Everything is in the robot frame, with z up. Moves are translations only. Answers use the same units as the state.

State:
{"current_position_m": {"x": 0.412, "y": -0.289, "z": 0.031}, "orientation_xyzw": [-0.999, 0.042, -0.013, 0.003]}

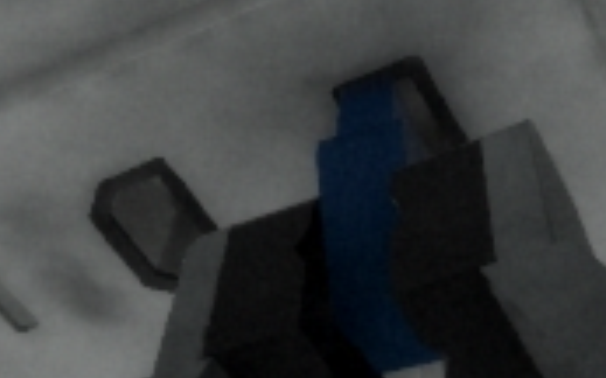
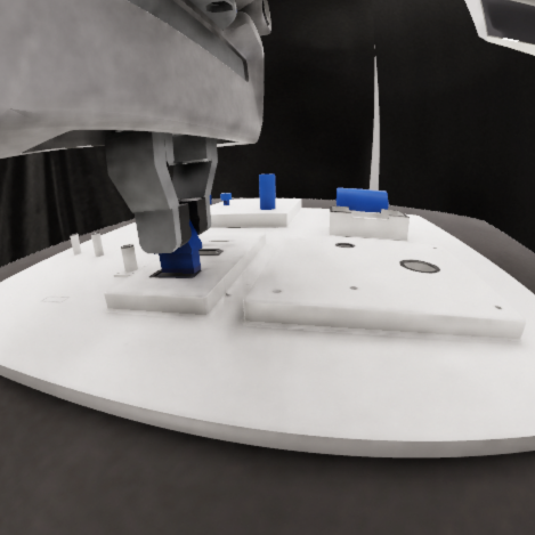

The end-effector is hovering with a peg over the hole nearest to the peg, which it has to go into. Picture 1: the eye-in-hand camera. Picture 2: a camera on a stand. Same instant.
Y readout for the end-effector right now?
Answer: -0.289 m
